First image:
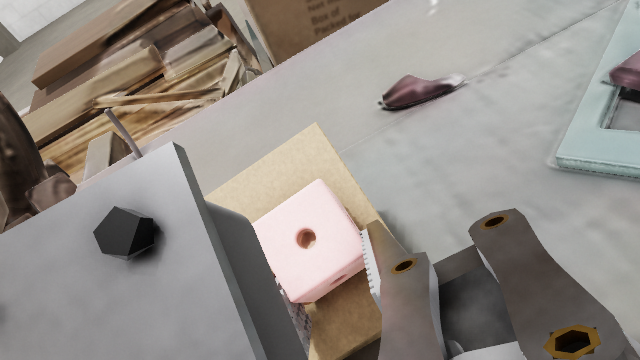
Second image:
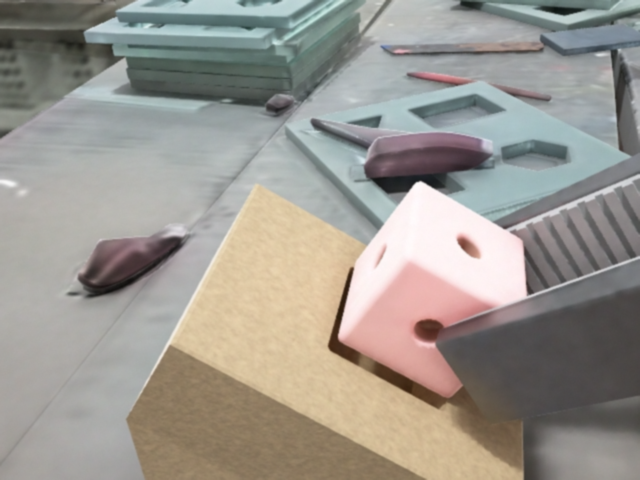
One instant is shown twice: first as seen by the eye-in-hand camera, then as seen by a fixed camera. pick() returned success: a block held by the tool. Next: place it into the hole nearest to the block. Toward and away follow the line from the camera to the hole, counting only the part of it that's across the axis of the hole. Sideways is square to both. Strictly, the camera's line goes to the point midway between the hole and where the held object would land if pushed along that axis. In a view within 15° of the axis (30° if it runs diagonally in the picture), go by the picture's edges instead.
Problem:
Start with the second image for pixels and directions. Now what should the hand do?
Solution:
Shift the block 3 mm toward the viewer. Then push it straight in.
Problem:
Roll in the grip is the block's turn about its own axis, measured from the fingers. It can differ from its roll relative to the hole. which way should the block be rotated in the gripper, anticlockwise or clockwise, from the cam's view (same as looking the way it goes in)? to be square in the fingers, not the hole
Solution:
clockwise
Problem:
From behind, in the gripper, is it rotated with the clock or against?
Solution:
against
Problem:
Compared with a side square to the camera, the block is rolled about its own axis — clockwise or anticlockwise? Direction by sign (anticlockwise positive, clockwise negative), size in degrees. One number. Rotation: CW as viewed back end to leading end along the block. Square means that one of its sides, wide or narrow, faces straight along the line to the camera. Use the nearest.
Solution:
21.4
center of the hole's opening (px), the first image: [318, 250]
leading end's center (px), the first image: [324, 247]
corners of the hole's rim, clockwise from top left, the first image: [266, 238], [331, 196], [373, 262], [305, 307]
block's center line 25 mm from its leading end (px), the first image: [309, 240]
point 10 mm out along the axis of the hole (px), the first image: [312, 247]
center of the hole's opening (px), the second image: [395, 334]
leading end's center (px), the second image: [398, 328]
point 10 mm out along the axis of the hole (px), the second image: [418, 309]
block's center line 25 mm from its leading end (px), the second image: [459, 259]
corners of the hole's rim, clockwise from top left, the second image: [350, 265], [453, 322], [445, 413], [326, 349]
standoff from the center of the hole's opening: 0 mm
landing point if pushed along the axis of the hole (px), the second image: [398, 328]
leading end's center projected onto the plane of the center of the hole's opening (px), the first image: [324, 247]
